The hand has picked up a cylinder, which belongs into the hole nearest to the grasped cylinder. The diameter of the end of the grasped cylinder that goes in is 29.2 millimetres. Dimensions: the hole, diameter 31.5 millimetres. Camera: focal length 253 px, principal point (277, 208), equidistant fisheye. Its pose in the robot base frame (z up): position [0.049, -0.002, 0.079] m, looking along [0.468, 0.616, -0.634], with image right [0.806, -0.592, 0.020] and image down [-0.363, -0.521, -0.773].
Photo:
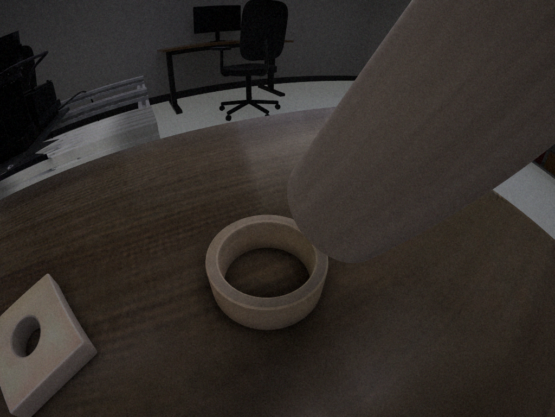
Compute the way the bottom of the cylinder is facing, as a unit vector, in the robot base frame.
[-0.06, 0.48, -0.88]
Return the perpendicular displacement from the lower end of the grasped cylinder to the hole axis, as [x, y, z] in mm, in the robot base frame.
[-10.7, 16.9, 0.0]
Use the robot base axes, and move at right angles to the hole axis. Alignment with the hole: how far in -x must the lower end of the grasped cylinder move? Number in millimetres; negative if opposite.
10.7
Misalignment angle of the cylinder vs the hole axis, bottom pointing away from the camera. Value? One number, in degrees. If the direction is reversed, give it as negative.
19
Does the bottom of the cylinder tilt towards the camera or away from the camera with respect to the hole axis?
Away
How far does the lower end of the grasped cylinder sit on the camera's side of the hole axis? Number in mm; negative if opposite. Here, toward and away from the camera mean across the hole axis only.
4.6
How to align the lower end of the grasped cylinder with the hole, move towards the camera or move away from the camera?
Away
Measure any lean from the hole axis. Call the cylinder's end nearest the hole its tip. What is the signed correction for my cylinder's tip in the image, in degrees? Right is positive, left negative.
22°
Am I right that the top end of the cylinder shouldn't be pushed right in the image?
Yes
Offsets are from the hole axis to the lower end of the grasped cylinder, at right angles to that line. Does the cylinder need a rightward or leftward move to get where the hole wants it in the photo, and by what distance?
Leftward, 19.5 mm
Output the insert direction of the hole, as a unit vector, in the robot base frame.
[0.00, 0.00, -1.00]
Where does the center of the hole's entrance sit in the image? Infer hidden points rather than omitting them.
(266, 253)
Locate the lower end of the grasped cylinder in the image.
(342, 204)
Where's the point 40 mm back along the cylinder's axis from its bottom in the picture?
(473, 82)
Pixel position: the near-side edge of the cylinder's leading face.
(334, 259)
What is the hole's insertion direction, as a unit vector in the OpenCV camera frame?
[-0.02, 0.77, 0.63]
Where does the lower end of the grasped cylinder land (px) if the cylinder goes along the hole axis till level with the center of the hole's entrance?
(325, 271)
